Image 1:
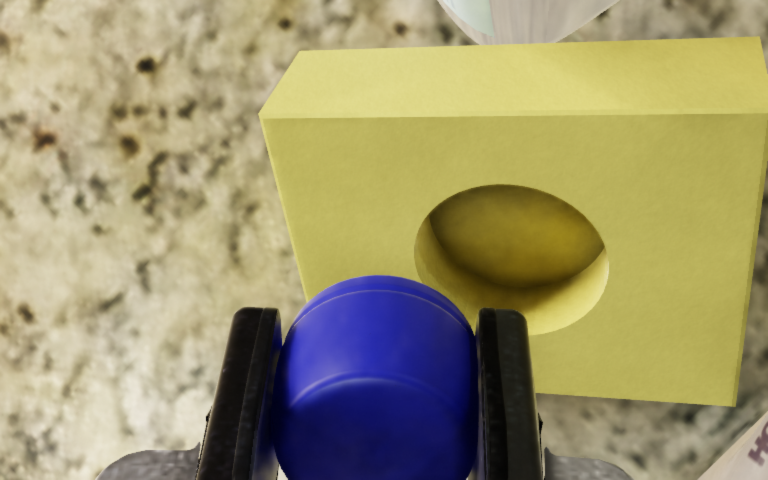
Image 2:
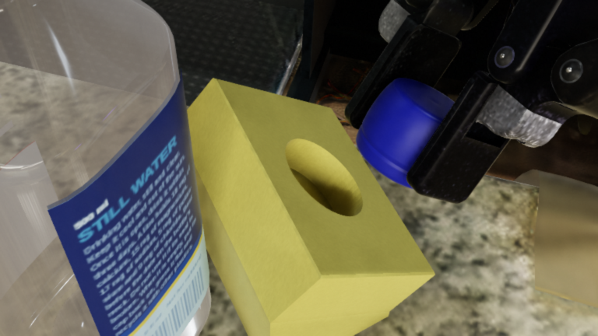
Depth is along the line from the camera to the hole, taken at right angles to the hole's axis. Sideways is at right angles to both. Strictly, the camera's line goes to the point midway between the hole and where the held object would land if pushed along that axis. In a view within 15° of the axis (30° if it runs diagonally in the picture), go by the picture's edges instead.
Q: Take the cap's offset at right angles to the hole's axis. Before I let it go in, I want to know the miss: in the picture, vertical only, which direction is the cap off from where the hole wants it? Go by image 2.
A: Down

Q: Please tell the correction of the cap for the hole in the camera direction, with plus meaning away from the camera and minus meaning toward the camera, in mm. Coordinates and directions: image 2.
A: +11.1 mm

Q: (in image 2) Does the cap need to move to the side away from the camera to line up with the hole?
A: Yes

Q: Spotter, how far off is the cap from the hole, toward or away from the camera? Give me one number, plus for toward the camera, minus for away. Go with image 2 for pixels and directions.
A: +11.1 mm

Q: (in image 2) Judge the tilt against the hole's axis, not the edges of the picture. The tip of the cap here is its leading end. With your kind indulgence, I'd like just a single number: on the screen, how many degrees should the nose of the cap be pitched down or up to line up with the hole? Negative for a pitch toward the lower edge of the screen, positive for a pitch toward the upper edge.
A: +13°
